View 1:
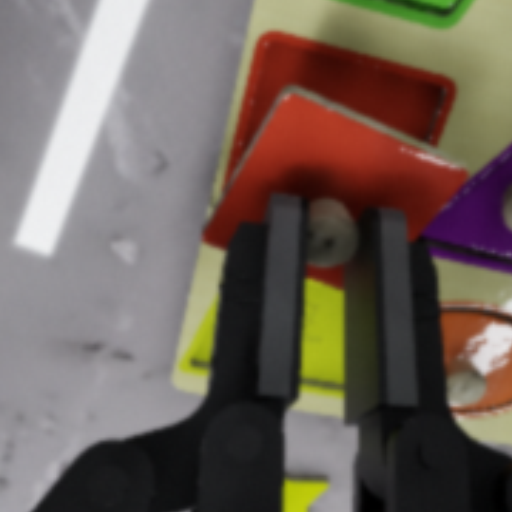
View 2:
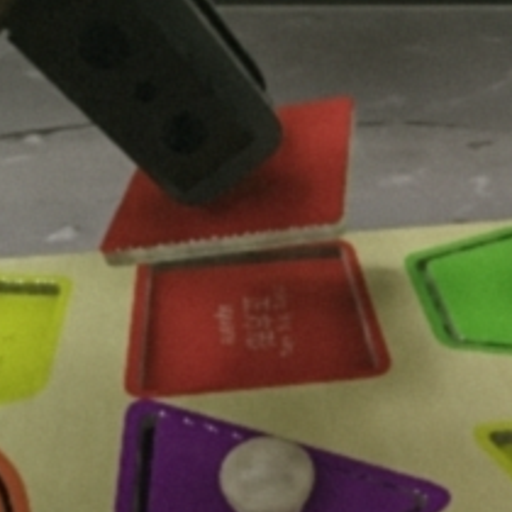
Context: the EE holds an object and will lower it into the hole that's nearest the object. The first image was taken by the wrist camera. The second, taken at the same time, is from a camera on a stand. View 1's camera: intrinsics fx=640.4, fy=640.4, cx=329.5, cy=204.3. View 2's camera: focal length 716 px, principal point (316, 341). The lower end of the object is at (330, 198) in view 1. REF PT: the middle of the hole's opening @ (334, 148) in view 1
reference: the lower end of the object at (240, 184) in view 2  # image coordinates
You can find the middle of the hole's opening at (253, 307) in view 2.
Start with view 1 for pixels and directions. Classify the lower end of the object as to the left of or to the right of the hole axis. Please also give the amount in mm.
Left, 2 mm
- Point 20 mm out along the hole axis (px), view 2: (246, 221)
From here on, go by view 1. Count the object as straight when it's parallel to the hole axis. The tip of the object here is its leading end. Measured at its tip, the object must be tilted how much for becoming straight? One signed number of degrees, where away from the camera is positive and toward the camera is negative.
+13°
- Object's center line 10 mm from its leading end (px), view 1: (333, 230)
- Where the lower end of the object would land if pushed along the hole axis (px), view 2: (249, 301)
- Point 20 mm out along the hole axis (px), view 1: (340, 184)
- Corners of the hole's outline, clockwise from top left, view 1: (267, 37), (450, 86), (391, 242), (226, 206)
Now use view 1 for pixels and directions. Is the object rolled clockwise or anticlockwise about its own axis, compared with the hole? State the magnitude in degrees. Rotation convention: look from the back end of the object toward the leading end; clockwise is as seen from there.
Clockwise, 13 degrees
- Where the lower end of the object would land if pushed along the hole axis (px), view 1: (324, 148)
